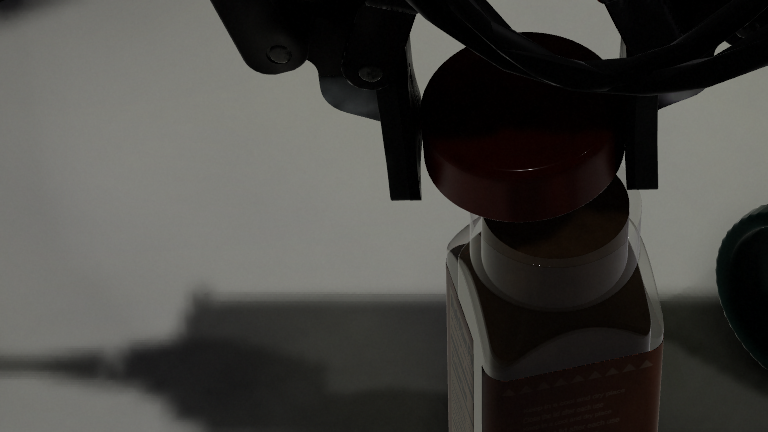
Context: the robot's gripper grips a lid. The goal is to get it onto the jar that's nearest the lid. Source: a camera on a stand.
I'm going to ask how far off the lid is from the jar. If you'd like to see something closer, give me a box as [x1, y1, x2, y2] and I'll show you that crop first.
[330, 0, 740, 410]
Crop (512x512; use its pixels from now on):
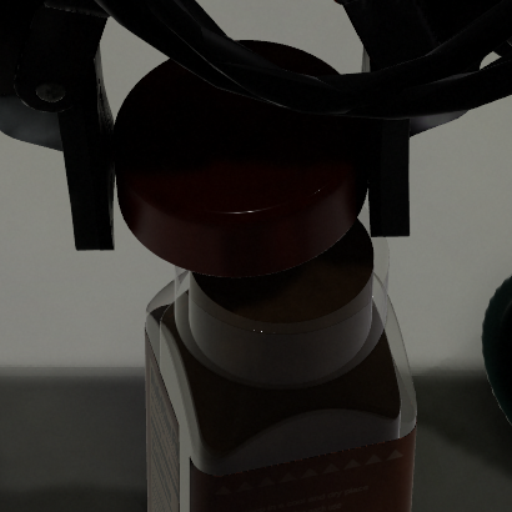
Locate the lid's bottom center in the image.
(242, 184)
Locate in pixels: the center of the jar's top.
(281, 254)
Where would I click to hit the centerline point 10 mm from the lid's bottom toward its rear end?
(239, 145)
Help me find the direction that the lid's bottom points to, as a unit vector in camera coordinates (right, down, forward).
[0.09, 0.65, 0.76]
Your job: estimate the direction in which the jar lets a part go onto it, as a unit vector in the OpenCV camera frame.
[0.03, 0.68, 0.73]
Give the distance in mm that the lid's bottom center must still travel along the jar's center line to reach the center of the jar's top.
11 mm
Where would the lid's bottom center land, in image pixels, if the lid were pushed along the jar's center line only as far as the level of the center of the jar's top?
(242, 225)
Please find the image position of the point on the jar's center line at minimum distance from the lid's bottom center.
(282, 212)
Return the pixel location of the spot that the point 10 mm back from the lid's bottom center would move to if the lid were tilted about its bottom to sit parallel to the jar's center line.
(242, 144)
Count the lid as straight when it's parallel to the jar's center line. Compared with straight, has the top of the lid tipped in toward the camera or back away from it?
It has tipped 2.4 degrees in toward the camera.
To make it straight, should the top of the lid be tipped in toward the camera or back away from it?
It should be tipped 2.4 degrees back away from the camera.
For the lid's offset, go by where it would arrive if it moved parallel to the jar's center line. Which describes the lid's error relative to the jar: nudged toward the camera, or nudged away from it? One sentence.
It's nudged away from the camera.
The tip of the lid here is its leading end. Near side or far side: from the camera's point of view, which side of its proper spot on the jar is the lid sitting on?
Far side
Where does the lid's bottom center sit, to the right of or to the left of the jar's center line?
Left
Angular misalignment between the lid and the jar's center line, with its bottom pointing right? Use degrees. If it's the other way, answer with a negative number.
3.2
